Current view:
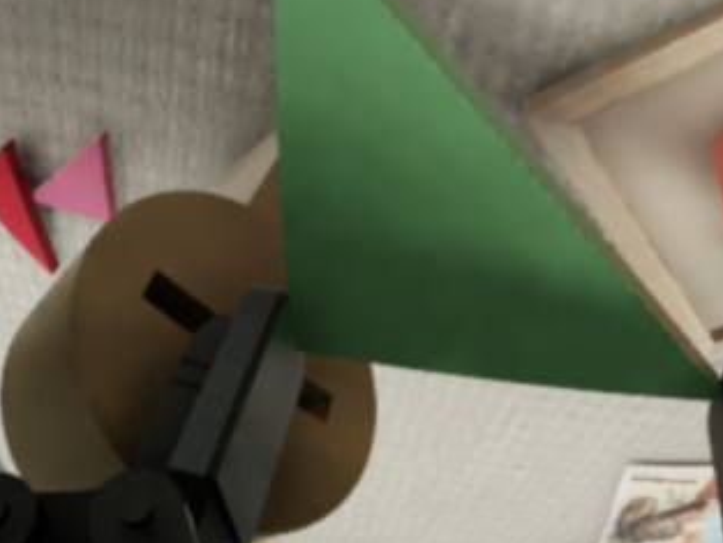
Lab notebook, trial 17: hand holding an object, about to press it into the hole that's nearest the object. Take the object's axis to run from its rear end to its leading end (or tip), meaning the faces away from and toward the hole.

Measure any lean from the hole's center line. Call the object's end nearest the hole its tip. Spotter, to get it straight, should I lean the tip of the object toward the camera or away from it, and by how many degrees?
Away from the camera, 3°
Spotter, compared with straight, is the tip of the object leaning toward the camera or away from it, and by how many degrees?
Toward the camera, 3°
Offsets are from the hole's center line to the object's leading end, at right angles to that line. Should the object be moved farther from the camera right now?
Yes
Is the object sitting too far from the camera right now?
No
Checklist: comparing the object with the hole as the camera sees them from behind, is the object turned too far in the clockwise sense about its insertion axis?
Yes
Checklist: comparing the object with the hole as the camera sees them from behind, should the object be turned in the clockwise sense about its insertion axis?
No
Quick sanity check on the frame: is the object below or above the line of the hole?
Below
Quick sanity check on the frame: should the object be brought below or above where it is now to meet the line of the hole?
Above
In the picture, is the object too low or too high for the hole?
It's too low in the picture.
